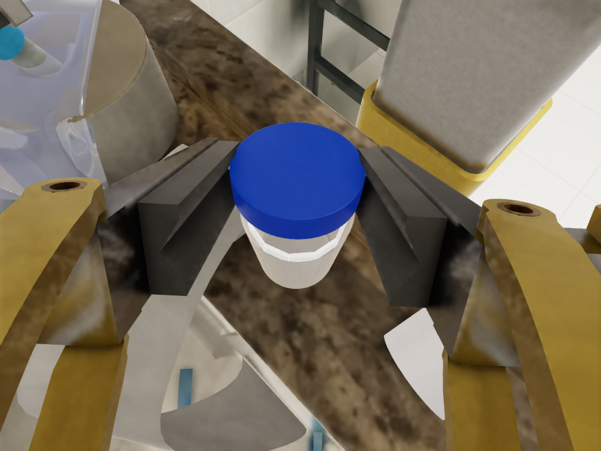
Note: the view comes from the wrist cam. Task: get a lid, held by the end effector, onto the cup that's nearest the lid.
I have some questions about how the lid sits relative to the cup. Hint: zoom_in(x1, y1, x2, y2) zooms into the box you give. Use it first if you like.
zoom_in(210, 80, 450, 320)
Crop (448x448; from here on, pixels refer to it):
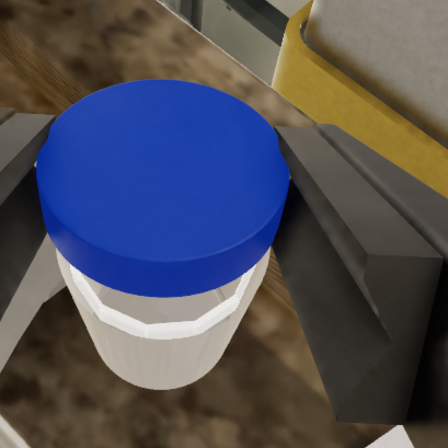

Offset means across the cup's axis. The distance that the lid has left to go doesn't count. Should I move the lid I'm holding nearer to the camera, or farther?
I should move it nearer.

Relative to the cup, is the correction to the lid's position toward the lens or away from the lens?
Toward the lens

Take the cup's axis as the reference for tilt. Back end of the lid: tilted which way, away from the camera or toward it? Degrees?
Away from the camera, 12.4°
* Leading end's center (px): (162, 197)
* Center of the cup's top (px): (163, 240)
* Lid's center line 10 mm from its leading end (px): (163, 160)
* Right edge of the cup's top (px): (259, 243)
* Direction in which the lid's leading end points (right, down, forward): [-0.04, 0.57, 0.82]
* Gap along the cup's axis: 11.8 mm
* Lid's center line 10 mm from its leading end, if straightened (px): (162, 170)
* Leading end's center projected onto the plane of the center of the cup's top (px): (161, 225)
